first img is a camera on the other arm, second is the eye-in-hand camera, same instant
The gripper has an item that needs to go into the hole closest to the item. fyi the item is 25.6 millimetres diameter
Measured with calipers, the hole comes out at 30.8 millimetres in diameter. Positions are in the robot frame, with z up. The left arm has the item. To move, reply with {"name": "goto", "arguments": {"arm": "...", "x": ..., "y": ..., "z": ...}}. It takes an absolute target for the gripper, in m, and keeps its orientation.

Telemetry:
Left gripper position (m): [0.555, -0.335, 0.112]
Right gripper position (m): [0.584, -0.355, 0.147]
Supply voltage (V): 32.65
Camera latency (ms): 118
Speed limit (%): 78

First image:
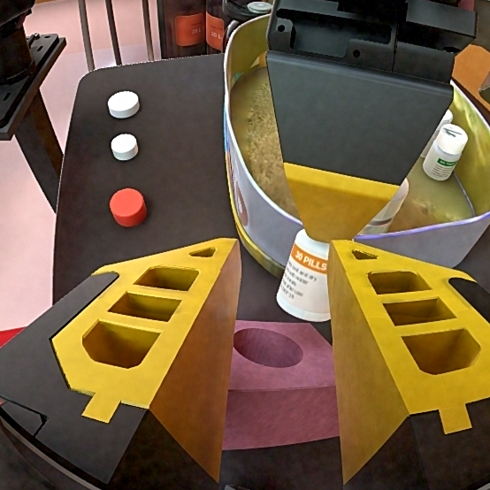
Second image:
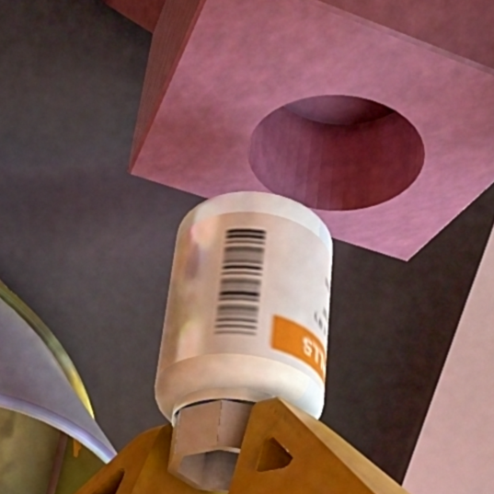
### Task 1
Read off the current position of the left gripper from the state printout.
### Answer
[0.555, -0.335, 0.112]
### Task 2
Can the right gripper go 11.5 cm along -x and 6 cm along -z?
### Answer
{"name": "goto", "arguments": {"arm": "right", "x": 0.469, "y": -0.355, "z": 0.087}}
